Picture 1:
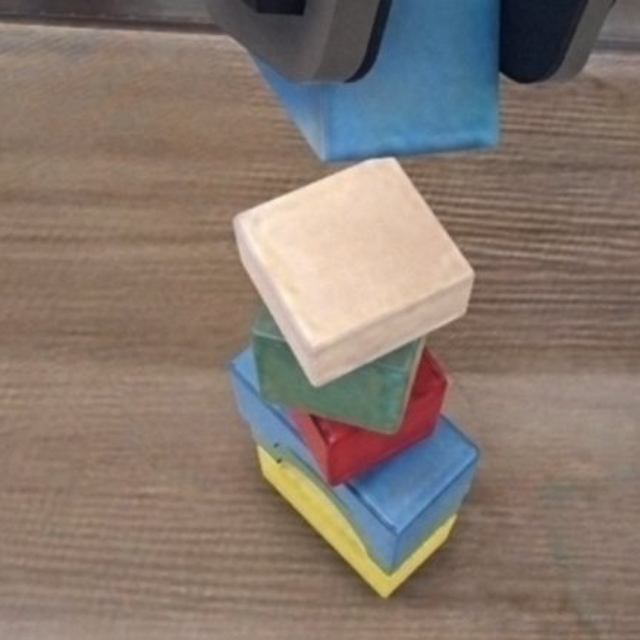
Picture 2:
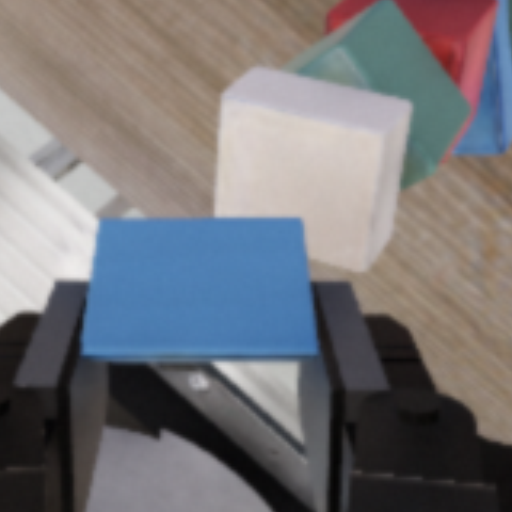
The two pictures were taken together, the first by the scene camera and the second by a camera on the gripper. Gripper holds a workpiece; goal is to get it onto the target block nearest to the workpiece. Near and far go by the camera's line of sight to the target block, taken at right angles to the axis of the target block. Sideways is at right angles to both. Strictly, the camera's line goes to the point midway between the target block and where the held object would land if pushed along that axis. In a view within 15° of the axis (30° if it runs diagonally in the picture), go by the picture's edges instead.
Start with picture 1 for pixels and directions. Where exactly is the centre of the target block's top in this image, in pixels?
(353, 242)

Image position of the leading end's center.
(357, 73)

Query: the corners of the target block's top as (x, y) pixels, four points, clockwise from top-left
(228, 213), (390, 147), (479, 271), (311, 351)

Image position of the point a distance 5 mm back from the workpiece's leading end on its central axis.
(375, 41)

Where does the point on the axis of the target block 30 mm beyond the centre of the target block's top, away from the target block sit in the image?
(356, 110)

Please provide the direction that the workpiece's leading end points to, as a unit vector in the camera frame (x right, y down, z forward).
[-0.48, 0.54, 0.69]

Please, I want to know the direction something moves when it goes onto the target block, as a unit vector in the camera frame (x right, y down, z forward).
[-0.08, 0.46, 0.89]

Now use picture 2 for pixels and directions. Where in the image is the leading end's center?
(202, 288)

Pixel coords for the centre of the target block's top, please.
(292, 185)

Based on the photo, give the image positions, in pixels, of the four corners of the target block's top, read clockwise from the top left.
(218, 92), (386, 133), (366, 278), (210, 230)

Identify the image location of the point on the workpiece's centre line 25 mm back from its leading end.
(200, 409)

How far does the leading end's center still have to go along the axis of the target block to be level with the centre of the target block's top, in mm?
36.2 mm

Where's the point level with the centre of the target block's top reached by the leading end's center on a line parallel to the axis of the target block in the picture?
(293, 184)

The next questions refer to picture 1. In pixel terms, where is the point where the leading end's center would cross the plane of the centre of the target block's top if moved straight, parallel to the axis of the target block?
(353, 240)

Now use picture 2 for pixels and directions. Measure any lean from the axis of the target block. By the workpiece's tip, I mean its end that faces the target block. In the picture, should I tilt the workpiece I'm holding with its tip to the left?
No

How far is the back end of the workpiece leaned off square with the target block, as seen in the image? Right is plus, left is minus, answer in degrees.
24.5°

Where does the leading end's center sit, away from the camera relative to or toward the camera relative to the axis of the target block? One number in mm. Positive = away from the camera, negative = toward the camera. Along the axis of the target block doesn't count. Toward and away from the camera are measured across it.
-0.3

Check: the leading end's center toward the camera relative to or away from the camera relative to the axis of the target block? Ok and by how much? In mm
toward, 0.3 mm

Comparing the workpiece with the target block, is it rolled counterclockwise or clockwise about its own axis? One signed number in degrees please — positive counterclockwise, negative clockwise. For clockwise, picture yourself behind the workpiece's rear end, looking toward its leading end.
2.4

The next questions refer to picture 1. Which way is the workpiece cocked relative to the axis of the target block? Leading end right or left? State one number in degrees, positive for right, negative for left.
-24.5

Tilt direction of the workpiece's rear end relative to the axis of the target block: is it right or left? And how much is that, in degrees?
right, 24.5 deg
